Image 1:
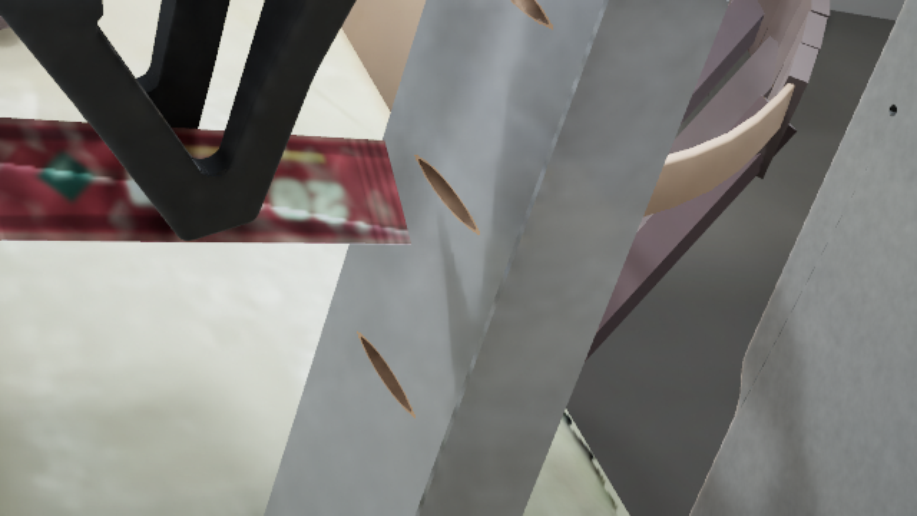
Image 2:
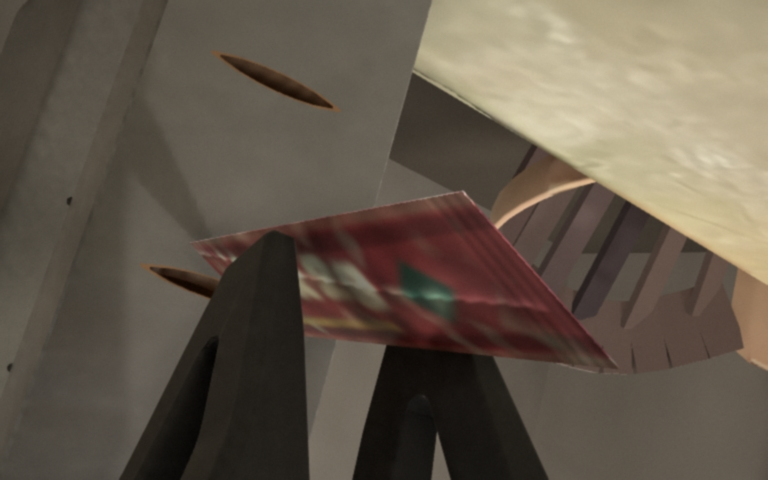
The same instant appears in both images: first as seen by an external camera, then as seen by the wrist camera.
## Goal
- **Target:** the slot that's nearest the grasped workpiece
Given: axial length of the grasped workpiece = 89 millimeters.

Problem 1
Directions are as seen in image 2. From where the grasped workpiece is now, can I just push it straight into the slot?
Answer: Yes. It's lined up and straight, so slide it straight in.
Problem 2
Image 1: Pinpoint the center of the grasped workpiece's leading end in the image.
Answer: (399, 191)
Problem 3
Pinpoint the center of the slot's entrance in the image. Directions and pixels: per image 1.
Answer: (446, 193)
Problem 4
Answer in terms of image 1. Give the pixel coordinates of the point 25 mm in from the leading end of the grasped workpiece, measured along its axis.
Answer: (283, 187)
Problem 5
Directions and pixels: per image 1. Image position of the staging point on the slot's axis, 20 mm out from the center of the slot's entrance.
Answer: (357, 191)
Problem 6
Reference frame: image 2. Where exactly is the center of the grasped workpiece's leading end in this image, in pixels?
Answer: (233, 289)
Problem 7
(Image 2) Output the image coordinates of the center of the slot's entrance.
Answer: (213, 289)
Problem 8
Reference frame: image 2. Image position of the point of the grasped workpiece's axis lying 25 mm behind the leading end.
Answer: (288, 288)
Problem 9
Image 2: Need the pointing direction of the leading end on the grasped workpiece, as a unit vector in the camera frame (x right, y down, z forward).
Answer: [-0.50, 0.05, 0.87]
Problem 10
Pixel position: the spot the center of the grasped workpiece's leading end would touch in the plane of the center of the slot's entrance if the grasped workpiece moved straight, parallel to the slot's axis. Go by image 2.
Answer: (214, 289)
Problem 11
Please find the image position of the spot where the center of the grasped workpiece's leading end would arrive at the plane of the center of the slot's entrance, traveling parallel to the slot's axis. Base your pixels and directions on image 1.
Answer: (446, 192)
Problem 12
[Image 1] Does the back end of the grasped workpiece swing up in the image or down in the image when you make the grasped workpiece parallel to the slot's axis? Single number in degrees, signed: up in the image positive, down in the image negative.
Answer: -1
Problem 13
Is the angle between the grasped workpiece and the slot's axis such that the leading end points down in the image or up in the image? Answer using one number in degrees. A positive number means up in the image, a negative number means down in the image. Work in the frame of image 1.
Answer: -1
